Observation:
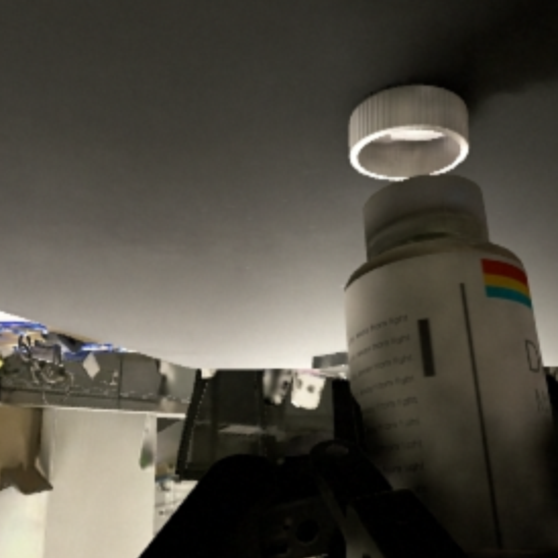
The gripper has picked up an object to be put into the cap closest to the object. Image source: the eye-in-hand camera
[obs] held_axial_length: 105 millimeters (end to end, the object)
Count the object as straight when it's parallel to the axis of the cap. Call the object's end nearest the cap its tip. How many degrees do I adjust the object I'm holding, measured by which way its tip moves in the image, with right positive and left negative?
5°
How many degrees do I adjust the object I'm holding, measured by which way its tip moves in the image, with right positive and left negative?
5°
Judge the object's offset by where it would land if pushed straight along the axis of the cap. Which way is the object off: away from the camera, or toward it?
toward
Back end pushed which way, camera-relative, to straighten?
Away from the camera.
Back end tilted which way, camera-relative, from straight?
Toward the camera.
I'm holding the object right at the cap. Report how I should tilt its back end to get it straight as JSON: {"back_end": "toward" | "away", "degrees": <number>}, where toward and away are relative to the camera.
{"back_end": "away", "degrees": 8}
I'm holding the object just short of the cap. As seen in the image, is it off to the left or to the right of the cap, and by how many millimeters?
To the right, 4 mm
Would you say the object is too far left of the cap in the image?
No
